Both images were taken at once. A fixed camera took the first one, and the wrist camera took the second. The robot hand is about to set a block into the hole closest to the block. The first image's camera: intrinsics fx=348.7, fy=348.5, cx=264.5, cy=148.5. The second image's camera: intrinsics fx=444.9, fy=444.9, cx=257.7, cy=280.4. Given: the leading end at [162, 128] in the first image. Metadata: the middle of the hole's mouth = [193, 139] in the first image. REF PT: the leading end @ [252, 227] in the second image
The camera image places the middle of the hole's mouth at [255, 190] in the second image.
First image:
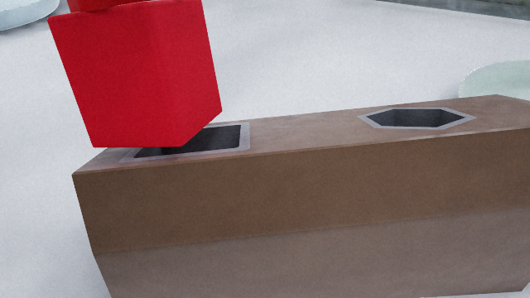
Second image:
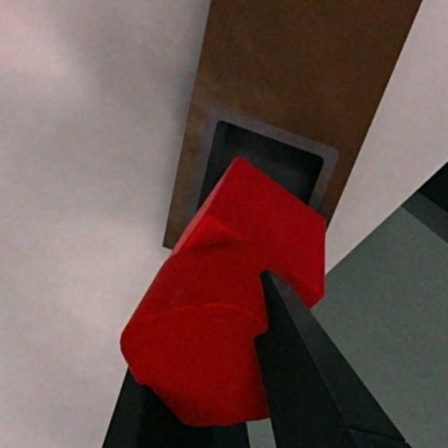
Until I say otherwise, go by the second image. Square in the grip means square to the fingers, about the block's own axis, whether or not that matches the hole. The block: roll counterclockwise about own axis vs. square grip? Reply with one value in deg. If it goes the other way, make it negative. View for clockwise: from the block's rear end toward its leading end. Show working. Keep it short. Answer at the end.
Across its leading end, its midline runs from [208, 196] to [294, 256]
Square in the fingers, that would run from [221, 183] to [280, 266]
So it's rolled about 21° counterclockwise
Final answer: 21

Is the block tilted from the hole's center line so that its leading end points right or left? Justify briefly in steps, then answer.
Leading end at [252, 227]
50 mm back along its center line: [216, 340]
If it were straight, that would be at [190, 322]
The difference has a component of 24.3 px right
At about 4.89 px/mm, that's 24.3 / 4.89 = 5.0 mm
Its rear end leans asin(5.0 / 50) = 6° that way, so its leading end points left
Final answer: left

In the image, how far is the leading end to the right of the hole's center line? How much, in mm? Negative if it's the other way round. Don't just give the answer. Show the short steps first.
Leading end at [252, 227], hole at [255, 190]
Gap along the axis ≈ 5.5 mm
Pushed straight in, it lands at [256, 220]
Its miss has a component of 1.3 px right
Scale that way ≈ 3.3 px/mm
Offset = 1.3 / 3.3 = 0.4 mm
Final answer: 0.4

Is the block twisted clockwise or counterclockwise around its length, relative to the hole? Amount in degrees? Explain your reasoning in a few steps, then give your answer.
Across its leading end, its midline runs from [208, 196] to [294, 256]
Matched to the hole, that would run from [201, 211] to [302, 243]
So it's rolled about 19° clockwise
Final answer: clockwise, 19°

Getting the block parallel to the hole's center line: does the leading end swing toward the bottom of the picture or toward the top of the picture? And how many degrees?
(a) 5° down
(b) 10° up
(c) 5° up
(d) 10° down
a

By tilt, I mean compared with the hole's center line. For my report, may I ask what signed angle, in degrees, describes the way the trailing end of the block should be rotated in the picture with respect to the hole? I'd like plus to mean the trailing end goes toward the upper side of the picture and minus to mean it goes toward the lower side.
+5°

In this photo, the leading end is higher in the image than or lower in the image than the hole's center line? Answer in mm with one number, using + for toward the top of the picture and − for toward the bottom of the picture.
-9.2

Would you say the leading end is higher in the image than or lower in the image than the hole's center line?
lower
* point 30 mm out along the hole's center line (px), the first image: [178, 46]
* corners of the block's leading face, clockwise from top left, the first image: [90, 148], [148, 113], [224, 110], [181, 147]
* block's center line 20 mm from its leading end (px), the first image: [145, 65]
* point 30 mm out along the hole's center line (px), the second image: [225, 229]
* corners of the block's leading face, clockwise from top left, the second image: [237, 153], [327, 219], [264, 289], [181, 234]
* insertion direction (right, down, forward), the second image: [0.23, -0.47, 0.85]
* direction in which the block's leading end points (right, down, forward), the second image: [0.13, -0.55, 0.83]
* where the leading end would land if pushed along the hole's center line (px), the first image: [165, 144]
